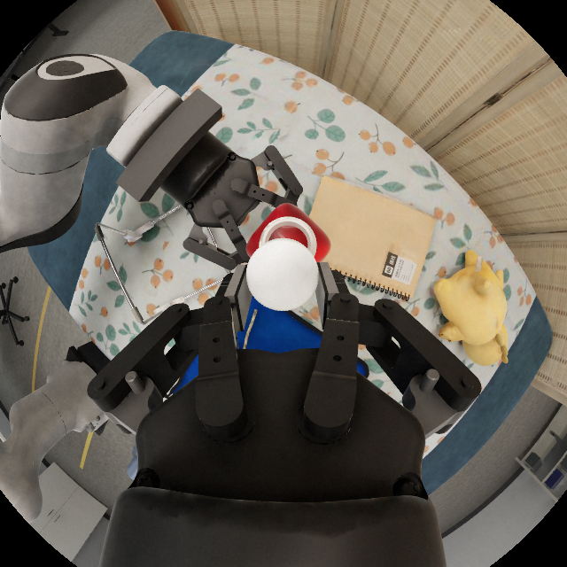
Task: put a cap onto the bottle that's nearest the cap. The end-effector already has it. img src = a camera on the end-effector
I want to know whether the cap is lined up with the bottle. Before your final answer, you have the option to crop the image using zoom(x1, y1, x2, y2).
zoom(210, 190, 390, 370)
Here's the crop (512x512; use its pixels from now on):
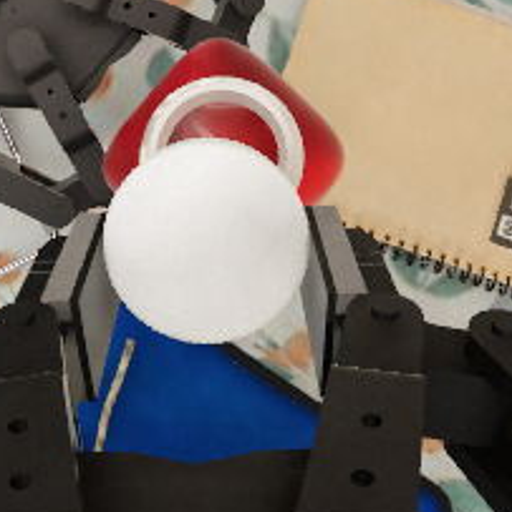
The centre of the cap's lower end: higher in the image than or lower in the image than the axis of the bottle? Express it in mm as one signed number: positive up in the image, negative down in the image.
-17.1
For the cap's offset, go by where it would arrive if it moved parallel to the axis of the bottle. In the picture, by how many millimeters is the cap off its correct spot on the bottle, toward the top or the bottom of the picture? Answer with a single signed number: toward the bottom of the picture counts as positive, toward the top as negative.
+17.1 mm
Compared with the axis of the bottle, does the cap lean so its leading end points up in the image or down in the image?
Up
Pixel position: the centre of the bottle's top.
(221, 154)
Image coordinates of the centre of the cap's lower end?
(208, 231)
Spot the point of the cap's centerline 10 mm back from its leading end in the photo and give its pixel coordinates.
(206, 240)
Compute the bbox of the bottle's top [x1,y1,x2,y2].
[147, 81, 294, 227]
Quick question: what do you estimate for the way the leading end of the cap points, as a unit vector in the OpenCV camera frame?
[0.02, -0.22, 0.98]
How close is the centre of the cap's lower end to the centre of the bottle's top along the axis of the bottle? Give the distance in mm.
Unclear when looking along the axis: probably 0 to 16 mm. A look from the side would settle it.
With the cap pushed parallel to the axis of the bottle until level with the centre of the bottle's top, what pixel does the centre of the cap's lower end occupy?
(209, 230)
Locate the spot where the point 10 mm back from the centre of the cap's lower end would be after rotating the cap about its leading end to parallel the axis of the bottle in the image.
(206, 235)
